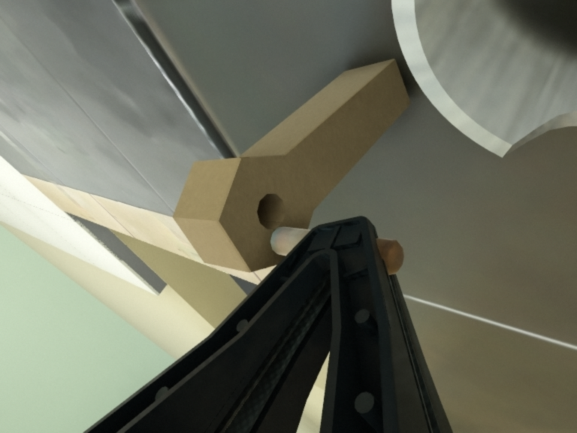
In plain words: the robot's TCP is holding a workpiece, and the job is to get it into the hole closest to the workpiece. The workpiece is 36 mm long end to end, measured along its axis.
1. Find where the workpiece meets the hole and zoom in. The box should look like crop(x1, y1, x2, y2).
crop(200, 170, 340, 310)
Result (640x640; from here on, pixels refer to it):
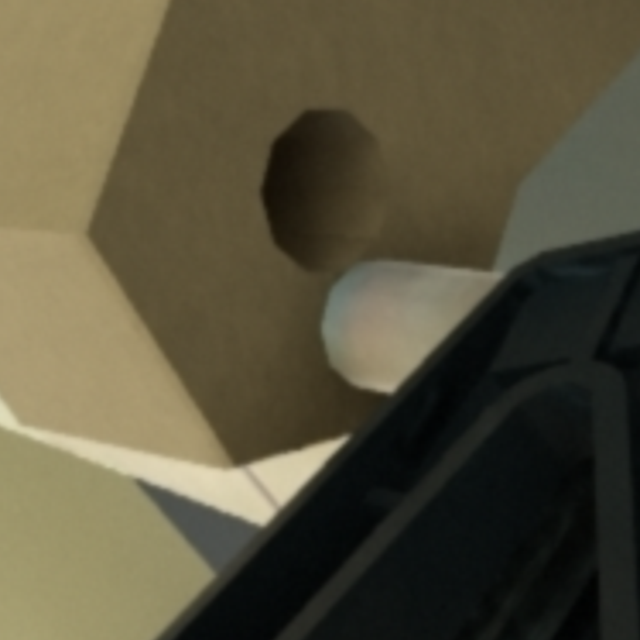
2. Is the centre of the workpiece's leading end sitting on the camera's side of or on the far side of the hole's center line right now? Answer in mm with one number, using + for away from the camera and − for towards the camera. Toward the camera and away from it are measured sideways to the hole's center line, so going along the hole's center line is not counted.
3
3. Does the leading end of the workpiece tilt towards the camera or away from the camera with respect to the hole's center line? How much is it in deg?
Away, 0.3 degrees
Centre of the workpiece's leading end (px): (363, 321)
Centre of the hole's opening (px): (327, 190)
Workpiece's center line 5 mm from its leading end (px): (421, 330)
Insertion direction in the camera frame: [-0.67, -0.04, 0.74]
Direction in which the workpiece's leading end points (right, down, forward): [-0.66, -0.06, 0.75]
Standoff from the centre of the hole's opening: 1 mm
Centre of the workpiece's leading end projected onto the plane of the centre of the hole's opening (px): (356, 321)
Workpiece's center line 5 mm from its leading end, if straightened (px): (421, 329)
